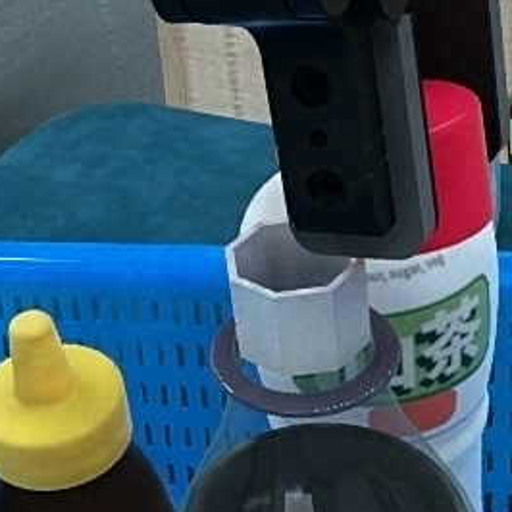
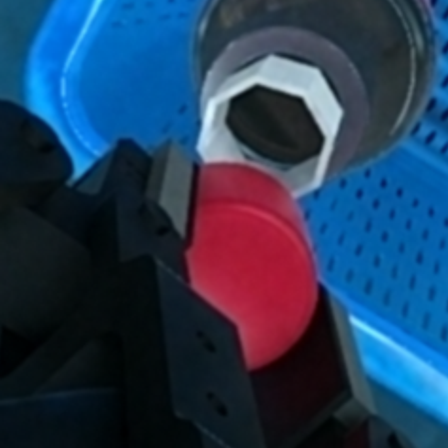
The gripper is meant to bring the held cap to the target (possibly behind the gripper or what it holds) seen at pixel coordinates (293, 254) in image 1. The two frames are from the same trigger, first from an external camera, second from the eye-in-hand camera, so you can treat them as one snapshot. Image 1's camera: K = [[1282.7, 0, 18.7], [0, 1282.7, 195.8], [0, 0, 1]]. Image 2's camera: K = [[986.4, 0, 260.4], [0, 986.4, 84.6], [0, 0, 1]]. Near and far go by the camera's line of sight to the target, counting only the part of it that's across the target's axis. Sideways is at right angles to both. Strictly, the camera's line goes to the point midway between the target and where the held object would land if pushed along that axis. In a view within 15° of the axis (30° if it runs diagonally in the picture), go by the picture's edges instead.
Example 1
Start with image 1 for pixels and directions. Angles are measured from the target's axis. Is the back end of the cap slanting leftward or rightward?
It slants leftward.

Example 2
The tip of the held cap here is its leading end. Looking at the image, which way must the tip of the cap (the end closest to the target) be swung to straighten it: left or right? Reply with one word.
left

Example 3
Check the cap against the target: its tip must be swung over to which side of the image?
Left

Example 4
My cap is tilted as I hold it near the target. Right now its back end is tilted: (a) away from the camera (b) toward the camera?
a

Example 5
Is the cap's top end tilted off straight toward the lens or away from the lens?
Away from the lens, 11 degrees.

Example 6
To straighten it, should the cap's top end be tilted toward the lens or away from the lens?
Toward the lens, 11 degrees.

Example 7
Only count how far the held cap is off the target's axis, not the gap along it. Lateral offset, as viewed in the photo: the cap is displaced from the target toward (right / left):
Right

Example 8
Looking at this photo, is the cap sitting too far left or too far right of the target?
It's sitting too far right.

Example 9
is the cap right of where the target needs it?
yes
